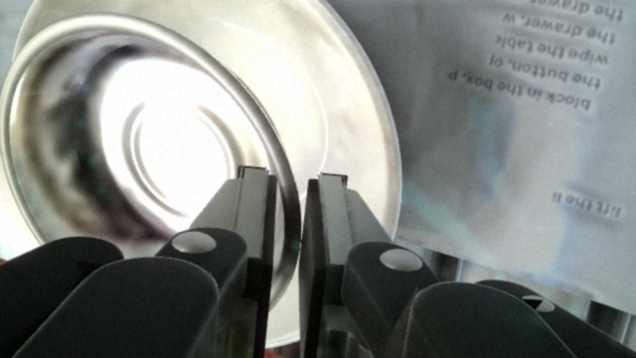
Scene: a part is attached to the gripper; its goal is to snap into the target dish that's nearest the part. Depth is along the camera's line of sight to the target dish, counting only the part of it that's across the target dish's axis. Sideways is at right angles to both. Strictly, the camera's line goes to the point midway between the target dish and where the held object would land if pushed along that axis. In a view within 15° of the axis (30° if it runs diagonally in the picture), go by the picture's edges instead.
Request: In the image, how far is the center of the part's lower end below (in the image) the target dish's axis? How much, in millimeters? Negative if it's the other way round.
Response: -0.3
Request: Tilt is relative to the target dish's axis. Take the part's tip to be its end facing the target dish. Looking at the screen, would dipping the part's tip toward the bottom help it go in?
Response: Yes
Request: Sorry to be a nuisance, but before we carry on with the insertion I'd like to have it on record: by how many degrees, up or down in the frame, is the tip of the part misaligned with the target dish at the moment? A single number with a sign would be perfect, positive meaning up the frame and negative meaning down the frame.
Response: +4°
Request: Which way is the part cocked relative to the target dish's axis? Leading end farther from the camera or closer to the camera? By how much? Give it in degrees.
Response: Closer, 3 degrees
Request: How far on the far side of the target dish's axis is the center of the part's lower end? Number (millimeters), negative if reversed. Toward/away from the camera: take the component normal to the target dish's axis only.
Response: -12.1
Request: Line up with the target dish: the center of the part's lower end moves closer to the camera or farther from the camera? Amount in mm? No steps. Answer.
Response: Farther, 12.1 mm
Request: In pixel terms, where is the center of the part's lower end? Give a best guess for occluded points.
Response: (183, 158)
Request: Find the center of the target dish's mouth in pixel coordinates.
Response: (183, 159)
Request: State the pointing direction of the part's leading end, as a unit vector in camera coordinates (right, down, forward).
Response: [0.40, -0.41, 0.82]
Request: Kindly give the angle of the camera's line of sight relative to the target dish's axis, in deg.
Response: 40 degrees
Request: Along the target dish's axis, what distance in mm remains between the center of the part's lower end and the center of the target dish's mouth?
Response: 14.3 mm
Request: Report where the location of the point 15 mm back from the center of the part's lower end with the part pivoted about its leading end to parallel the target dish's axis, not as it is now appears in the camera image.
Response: (137, 184)
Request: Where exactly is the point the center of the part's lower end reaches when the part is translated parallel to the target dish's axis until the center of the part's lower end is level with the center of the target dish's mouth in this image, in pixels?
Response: (221, 137)
